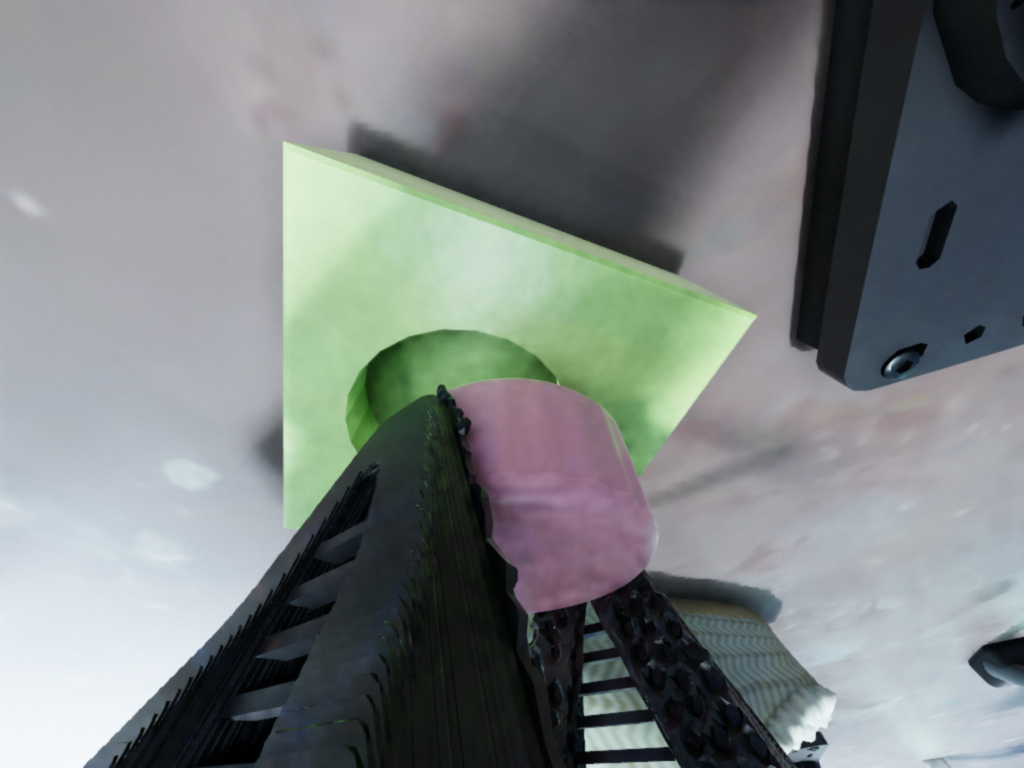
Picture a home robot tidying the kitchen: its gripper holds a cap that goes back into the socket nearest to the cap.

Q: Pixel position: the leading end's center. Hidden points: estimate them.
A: (506, 458)

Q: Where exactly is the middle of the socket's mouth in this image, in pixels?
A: (460, 431)

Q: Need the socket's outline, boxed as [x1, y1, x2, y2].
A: [345, 329, 569, 503]

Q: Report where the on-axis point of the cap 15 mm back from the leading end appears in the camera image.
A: (509, 518)

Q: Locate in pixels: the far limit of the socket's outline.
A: (463, 504)

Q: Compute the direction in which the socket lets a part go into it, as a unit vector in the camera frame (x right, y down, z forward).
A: [-0.07, -0.52, 0.85]

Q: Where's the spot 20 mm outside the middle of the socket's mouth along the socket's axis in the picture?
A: (455, 494)

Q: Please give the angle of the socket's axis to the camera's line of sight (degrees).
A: 40

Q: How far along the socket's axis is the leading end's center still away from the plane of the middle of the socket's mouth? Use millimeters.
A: 7.7 mm

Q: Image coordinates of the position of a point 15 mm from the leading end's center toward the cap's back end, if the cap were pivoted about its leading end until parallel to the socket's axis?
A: (511, 511)

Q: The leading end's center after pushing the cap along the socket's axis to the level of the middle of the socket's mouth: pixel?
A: (505, 437)

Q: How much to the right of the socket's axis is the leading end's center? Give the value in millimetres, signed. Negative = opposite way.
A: 11.2

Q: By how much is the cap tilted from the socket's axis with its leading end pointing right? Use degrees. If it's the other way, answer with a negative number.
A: 1

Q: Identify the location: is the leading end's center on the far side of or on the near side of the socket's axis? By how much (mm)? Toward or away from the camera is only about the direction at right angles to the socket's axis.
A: 2.0 mm to the far side

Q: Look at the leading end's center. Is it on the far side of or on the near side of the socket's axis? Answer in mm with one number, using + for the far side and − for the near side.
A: 2.0

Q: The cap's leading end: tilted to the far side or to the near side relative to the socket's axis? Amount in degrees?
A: 10° to the near side

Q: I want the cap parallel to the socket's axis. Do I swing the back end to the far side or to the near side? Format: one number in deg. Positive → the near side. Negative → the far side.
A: 10

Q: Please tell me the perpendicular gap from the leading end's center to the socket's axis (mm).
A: 11.4
